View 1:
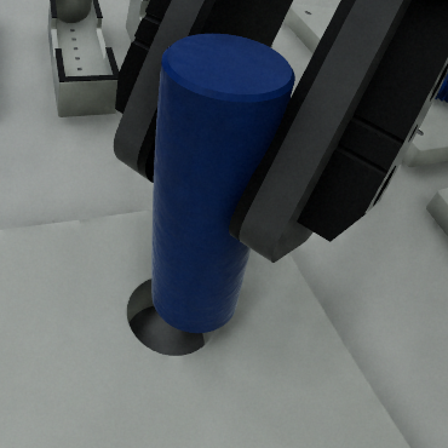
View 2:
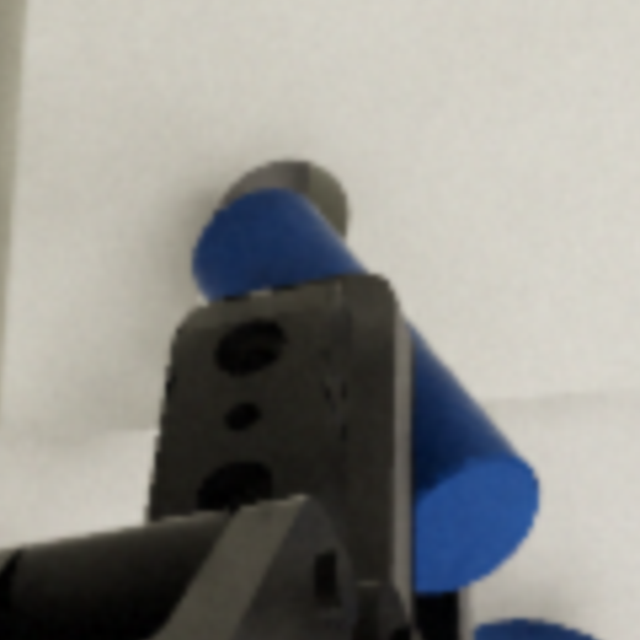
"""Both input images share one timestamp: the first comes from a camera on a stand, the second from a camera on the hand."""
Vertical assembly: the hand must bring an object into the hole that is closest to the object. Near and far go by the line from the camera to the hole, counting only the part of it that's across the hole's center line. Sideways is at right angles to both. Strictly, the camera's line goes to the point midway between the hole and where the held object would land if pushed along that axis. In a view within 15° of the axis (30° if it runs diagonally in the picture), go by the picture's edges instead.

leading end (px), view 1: (194, 297)
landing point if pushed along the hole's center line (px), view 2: (245, 234)
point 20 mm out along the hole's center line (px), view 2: (348, 311)
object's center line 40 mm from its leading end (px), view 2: (423, 470)
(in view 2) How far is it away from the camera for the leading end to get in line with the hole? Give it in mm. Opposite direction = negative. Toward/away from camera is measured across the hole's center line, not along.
2
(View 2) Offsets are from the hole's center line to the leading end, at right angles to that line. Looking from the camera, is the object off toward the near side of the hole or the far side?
Near side
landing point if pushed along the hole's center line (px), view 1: (191, 307)
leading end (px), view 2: (257, 249)
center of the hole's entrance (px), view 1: (171, 313)
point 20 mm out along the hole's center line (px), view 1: (187, 255)
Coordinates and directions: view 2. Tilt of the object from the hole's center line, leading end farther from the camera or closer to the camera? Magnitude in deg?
closer, 7°
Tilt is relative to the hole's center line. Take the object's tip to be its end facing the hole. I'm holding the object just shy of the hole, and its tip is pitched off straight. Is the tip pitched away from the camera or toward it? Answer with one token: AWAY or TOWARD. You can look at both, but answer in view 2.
TOWARD
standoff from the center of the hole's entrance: 4 mm
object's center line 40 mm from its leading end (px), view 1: (219, 120)
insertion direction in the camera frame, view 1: [-0.35, 0.74, 0.58]
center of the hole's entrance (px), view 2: (280, 229)
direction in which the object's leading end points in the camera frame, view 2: [-0.45, -0.54, 0.72]
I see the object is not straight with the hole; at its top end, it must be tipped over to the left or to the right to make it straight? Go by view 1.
It must be tipped to the right.
